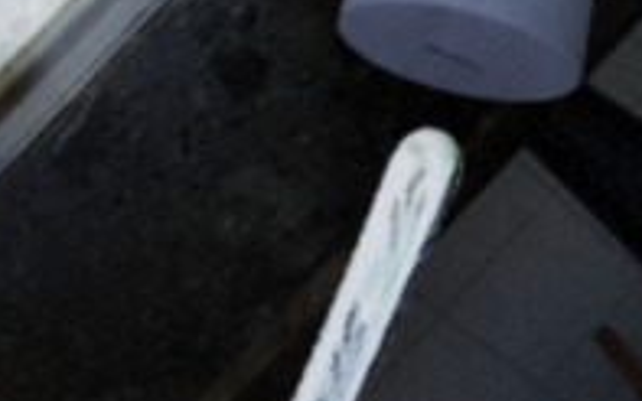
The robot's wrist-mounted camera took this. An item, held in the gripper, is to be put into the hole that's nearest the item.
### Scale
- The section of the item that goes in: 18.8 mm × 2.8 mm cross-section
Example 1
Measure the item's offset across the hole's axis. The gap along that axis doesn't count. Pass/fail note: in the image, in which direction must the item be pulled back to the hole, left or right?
Left
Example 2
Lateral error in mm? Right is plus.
1.5 mm
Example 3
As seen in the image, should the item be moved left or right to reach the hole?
Left
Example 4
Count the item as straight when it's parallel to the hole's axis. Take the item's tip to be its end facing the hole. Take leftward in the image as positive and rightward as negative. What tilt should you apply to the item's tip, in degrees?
11°
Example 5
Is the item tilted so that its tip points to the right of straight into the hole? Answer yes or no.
yes
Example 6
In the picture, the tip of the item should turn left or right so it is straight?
left
